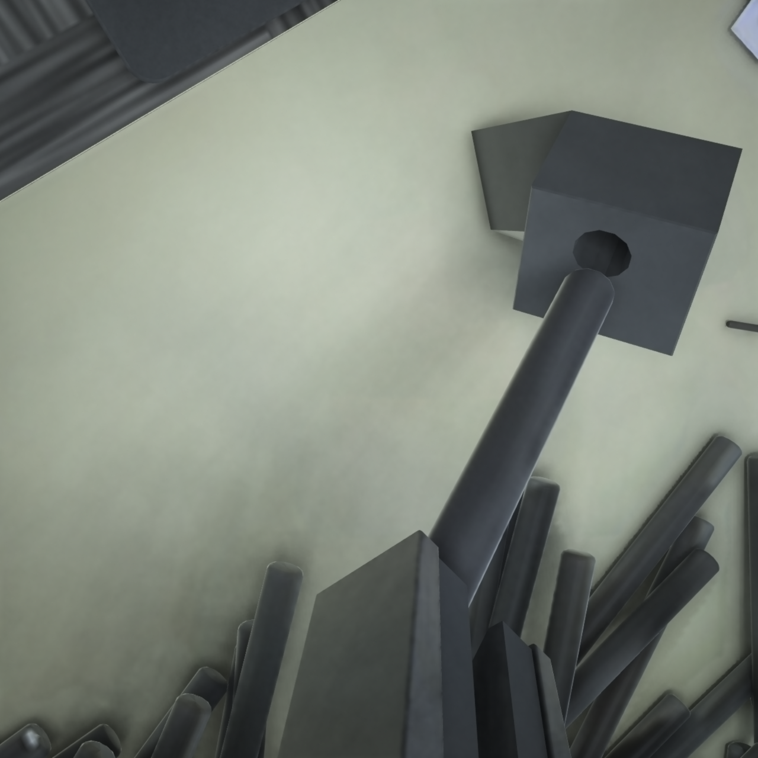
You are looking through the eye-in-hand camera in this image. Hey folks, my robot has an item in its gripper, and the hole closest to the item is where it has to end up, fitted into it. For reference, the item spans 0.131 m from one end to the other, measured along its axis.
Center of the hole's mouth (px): (601, 254)
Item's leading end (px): (591, 285)
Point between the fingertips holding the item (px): (434, 641)
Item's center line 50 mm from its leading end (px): (502, 462)
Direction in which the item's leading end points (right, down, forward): [0.46, -0.70, 0.55]
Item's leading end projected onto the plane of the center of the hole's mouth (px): (611, 235)
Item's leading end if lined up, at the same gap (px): (581, 303)
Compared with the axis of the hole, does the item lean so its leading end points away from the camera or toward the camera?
Toward
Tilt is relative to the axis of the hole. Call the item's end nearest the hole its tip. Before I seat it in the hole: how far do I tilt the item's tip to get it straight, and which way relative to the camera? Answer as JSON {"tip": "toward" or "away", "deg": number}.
{"tip": "away", "deg": 2}
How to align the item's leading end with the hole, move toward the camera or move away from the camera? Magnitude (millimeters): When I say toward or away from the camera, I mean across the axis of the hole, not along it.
Away, 5.9 mm
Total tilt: 4°
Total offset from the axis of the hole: 5.9 mm
